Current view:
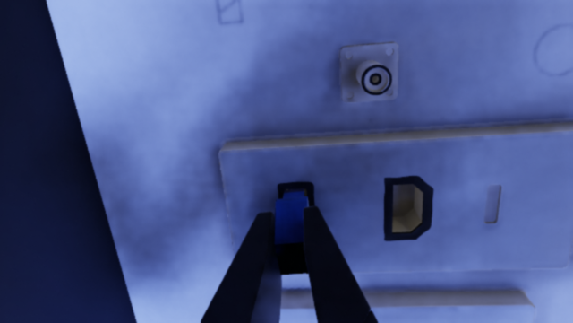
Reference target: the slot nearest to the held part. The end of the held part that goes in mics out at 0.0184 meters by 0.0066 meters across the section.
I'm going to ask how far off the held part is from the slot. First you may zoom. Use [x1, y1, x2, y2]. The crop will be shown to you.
[250, 140, 400, 290]
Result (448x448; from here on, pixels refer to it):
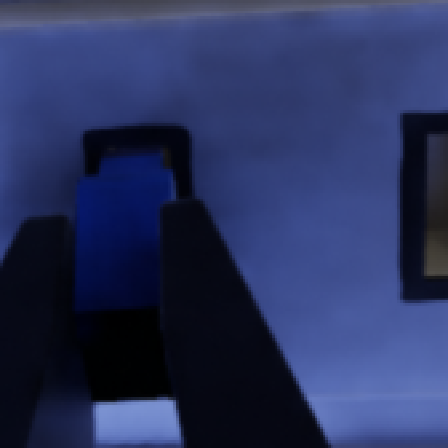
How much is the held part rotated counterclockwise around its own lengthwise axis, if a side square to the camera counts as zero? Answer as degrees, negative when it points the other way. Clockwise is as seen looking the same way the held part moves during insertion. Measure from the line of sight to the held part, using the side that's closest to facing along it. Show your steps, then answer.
Across its leading end, its midline runs from x=114, y=225 to x=172, y=219
Square to the camera, that would run from x=113, y=219 to x=172, y=225
So it's rolled about 12° counterclockwise
Final answer: 12
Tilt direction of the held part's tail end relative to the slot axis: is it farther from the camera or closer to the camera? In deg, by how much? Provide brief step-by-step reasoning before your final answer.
If it were straight, the held part would be seen about 29° from end-on
It's seen about 28° from end-on
Its tail end leans 29 - 28 = 1° closer to the camera, so its leading end points farther from the camera
Final answer: 1° closer
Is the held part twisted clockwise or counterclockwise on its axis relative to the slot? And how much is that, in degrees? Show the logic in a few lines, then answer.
Across its leading end, its midline runs from x=114, y=225 to x=172, y=219
Matched to the slot, that would run from x=113, y=223 to x=172, y=221
So it's rolled about 3° counterclockwise
Final answer: 3° counterclockwise
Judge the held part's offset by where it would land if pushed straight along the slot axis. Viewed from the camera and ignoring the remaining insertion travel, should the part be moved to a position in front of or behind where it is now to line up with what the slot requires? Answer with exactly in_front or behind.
behind
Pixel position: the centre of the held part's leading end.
x=143, y=222
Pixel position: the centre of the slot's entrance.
x=142, y=223
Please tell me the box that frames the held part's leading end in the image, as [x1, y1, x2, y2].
[102, 144, 181, 296]
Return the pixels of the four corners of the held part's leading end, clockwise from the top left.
x=102, y=150, x=162, y=144, x=181, y=291, x=125, y=296
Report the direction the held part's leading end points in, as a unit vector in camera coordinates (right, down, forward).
[0.07, -0.33, 0.94]
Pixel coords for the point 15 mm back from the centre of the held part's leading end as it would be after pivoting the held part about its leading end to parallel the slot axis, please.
x=136, y=295
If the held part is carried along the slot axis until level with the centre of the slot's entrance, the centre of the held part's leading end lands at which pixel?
x=144, y=209
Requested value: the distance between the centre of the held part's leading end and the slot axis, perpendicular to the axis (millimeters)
1.9
